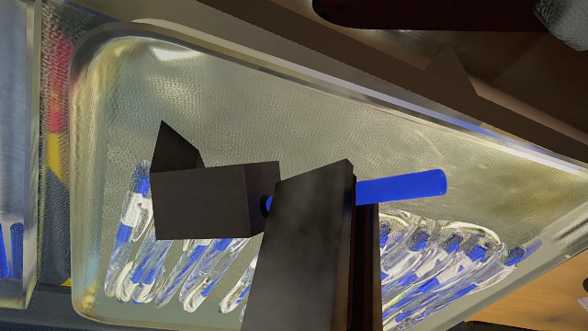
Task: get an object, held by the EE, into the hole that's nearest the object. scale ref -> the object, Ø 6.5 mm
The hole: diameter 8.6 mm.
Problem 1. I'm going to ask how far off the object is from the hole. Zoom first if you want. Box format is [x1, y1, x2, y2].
[210, 140, 310, 240]
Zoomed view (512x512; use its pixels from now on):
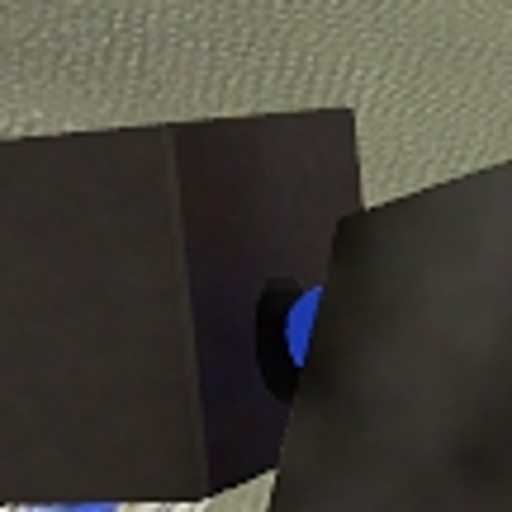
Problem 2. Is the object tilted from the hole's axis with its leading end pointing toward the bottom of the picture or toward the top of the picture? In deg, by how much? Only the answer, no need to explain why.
down, 3 deg
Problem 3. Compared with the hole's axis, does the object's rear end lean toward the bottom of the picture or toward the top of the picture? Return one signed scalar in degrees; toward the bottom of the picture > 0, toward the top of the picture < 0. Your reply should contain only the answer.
-3
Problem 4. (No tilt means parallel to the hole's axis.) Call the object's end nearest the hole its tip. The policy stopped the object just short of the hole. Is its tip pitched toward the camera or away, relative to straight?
Its tip is pitched away from the camera.
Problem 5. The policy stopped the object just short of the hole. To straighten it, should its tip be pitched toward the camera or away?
Its tip should be pitched toward the camera.
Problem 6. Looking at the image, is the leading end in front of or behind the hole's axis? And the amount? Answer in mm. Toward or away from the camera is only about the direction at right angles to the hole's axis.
in front, 4.0 mm
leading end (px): [306, 336]
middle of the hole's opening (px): [285, 337]
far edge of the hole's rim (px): [314, 335]
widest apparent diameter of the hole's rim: 132 px
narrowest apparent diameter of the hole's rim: 59 px
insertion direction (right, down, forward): [-0.92, 0.09, 0.38]
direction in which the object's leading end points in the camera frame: [-0.77, 0.16, 0.61]
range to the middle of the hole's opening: 13.8 cm
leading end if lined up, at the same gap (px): [334, 334]
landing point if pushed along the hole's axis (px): [256, 338]
